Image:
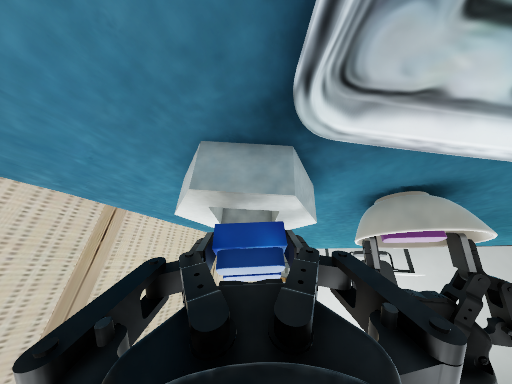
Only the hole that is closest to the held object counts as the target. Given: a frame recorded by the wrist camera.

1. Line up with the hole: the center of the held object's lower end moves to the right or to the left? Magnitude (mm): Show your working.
Leading end at [250, 235], hole at [245, 219]
Gap along the axis ≈ 16.9 mm
Pushed straight in, it lands at [251, 219]
Its miss has a component of 6.1 px to the right
Scale that way ≈ 0.95 px/mm
Offset = 6.1 / 0.95 = 6.4 mm
=> 6.4 mm left
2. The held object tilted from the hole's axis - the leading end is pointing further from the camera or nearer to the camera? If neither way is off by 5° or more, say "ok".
Further
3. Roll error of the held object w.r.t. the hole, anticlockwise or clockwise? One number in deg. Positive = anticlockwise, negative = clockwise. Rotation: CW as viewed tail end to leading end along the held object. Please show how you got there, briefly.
Across its leading end, its midline runs from [220, 237] to [279, 234]
Matched to the hole, that would run from [220, 236] to [279, 234]
So it's rolled about 1° anticlockwise
=> 1
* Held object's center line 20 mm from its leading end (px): [250, 255]
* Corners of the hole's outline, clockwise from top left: [208, 206], [279, 210], [272, 228], [220, 224]
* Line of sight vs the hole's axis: 74°
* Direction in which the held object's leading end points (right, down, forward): [-0.05, -0.80, 0.60]
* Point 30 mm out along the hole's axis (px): [242, 248]
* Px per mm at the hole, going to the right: 0.9
